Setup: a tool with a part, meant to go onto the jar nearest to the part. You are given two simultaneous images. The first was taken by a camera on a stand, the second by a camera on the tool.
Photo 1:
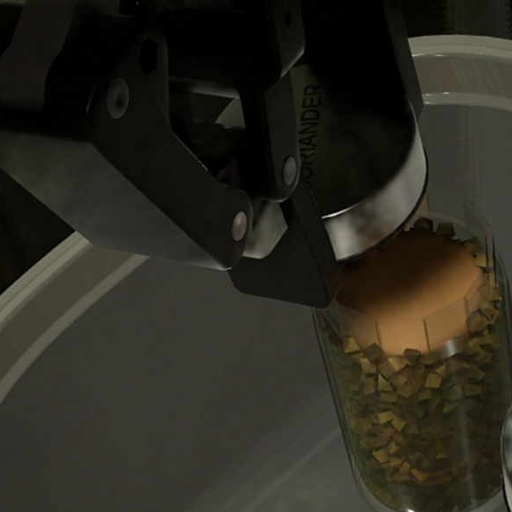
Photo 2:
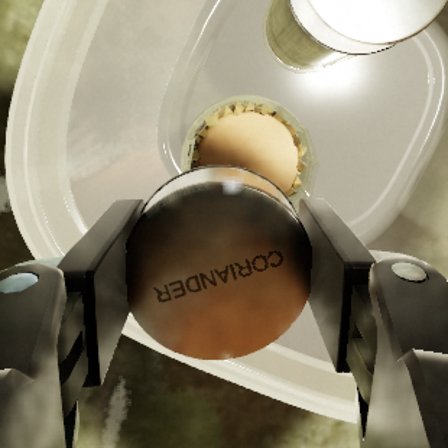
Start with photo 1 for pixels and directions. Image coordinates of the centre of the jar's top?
(401, 250)
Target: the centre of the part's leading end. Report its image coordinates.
(322, 185)
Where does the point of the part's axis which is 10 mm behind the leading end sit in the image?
(312, 153)
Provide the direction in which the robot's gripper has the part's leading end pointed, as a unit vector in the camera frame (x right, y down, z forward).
[0.23, 0.59, 0.78]
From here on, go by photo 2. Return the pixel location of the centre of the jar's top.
(250, 168)
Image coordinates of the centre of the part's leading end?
(219, 247)
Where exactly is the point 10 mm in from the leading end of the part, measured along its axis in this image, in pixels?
(219, 265)
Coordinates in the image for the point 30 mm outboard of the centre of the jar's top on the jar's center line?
(263, 195)
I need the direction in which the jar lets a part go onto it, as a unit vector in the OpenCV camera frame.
[-0.07, -0.10, 0.99]
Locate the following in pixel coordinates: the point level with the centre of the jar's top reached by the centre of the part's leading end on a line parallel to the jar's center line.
(219, 240)
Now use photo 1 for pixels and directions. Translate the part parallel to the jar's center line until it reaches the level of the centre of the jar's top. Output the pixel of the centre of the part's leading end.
(325, 199)
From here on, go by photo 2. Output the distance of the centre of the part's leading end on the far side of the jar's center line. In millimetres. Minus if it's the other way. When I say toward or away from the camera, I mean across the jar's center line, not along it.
19
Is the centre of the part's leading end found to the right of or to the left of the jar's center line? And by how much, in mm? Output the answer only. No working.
11 mm left
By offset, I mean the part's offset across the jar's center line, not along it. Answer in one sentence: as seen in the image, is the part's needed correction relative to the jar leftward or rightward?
Its needed correction is rightward.
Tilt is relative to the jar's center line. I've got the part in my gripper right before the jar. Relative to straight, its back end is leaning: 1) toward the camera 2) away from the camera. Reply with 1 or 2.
2
